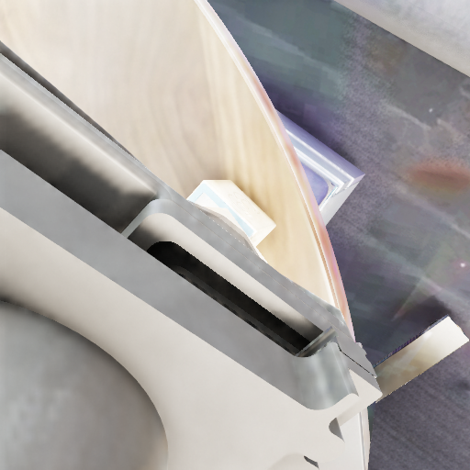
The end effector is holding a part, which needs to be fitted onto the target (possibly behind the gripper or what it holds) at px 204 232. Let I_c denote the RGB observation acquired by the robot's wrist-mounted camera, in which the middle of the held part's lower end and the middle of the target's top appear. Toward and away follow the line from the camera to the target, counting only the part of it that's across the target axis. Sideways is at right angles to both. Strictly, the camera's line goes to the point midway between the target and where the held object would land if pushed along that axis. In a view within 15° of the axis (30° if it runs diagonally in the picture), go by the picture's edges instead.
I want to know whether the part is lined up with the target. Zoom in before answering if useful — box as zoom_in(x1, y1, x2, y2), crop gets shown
zoom_in(120, 100, 390, 370)
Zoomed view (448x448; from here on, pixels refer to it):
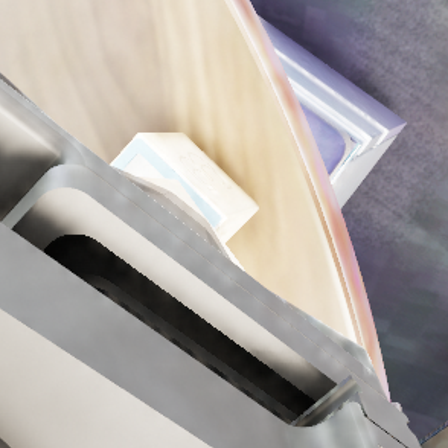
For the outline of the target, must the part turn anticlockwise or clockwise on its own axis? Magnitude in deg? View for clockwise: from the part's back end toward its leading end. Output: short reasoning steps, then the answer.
Across its leading end, its midline runs from [130, 217] to [208, 325]
Matched to the target, that would run from [125, 222] to [213, 320]
So it's rolled about 6° clockwise
So: 6° anticlockwise
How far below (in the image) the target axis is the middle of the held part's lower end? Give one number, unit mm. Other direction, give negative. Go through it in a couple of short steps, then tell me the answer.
Leading end at [168, 270], target at [140, 219]
Gap along the axis ≈ 4.1 mm
Pushed straight on, it lands at [174, 266]
Its miss has a component of 57.9 px toward the bottom of the picture
Scale that way ≈ 4.34 px/mm
Offset = 57.9 / 4.34 = 13.3 mm
So: 13.3
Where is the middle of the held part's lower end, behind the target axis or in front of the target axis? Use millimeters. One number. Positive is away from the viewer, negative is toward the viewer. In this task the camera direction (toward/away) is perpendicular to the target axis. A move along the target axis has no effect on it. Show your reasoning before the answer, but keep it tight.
Leading end at [168, 270], target at [140, 219]
Gap along the axis ≈ 4.1 mm
Pushed straight on, it lands at [174, 266]
Its miss has a component of 10.4 px toward the viewer
Scale that way ≈ 3.97 px/mm
Offset = 10.4 / 3.97 = 2.6 mm
So: -2.6
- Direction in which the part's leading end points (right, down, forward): [0.37, -0.06, 0.93]
